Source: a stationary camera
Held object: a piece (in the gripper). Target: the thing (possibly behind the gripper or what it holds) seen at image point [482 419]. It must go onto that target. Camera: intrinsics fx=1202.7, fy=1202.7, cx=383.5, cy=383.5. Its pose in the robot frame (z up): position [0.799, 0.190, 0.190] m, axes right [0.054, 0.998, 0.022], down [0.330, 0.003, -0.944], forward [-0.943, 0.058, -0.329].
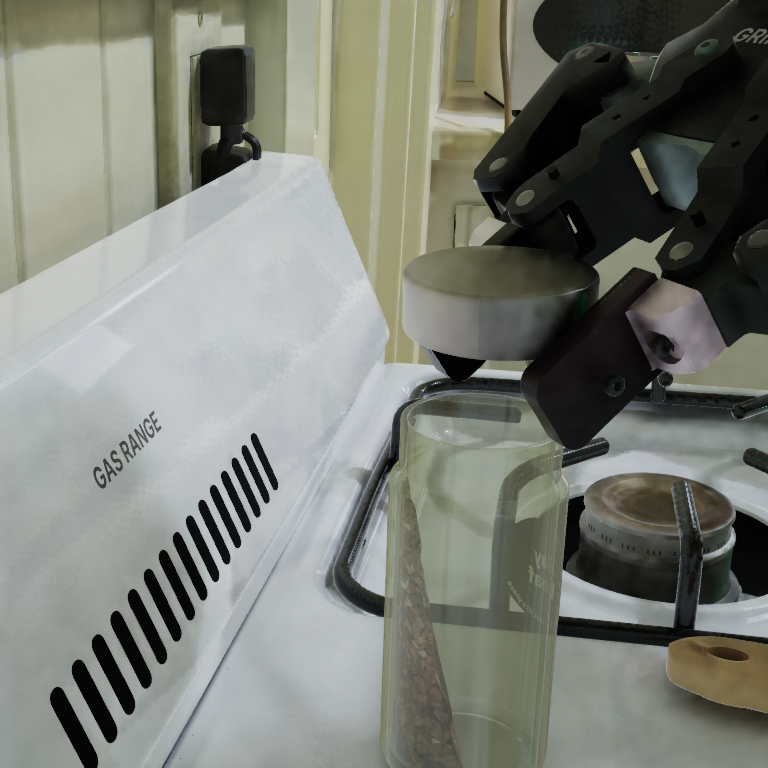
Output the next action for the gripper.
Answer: Tilt the piece's back end 2° further from the camera, pivoting on its leading end. Move the piece 2.6 mm to the left and 1.8 mm nearer to the camera. Then guide it straight on.
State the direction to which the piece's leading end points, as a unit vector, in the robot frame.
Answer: [-0.04, 0.02, -1.00]
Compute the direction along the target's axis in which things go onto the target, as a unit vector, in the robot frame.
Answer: [0.00, 0.00, -1.00]
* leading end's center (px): (498, 329)
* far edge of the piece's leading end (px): (499, 300)
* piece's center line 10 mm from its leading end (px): (500, 286)
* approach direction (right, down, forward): [-0.02, 0.94, 0.33]
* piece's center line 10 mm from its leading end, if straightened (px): (500, 286)
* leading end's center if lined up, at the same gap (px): (487, 330)
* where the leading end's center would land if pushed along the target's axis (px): (493, 417)
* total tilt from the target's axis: 2°
